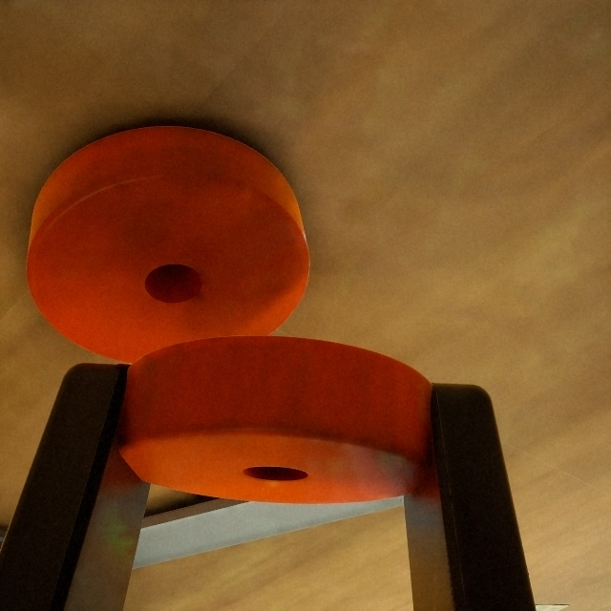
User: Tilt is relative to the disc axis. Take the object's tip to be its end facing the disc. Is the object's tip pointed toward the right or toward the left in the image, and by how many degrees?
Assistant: Toward the right, 11°

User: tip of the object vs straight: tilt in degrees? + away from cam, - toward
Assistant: -17°

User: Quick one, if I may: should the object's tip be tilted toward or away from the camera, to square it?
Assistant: Away

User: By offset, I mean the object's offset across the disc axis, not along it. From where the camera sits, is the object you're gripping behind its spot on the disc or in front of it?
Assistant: Behind

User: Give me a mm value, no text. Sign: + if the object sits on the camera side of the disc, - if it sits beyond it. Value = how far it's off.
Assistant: -1.3

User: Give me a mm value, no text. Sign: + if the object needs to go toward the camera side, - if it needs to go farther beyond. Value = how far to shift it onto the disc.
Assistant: 1.3

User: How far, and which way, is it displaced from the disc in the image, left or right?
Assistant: 11.7 mm right

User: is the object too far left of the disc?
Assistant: no
